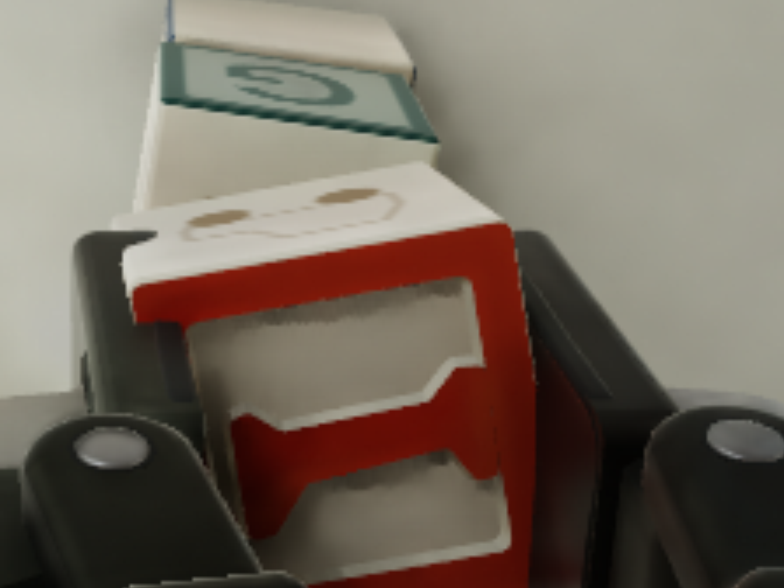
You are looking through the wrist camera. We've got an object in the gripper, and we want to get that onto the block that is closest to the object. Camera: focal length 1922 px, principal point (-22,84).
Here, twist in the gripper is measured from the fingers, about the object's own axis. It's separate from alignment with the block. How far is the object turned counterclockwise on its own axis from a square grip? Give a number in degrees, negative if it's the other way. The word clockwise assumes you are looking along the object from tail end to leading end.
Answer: 10
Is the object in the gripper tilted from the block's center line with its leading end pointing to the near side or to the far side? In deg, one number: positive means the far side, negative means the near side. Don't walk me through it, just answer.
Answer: 6
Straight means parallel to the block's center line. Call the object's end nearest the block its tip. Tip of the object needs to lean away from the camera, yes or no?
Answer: No
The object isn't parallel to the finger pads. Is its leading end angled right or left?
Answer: Right
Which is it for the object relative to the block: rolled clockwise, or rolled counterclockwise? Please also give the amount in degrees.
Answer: Counterclockwise, 18°
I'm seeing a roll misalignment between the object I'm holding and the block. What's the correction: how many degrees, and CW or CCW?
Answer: 18° CW
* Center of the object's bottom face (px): (292,342)
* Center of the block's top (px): (277,252)
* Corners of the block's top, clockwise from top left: (158,97), (444,138), (393,404), (117,361)
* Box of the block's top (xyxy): [117, 97, 444, 404]
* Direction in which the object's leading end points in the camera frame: [0.01, -0.12, 0.99]
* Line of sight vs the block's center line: 19°
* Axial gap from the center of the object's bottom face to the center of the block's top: 26.9 mm
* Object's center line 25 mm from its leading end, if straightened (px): (314,455)
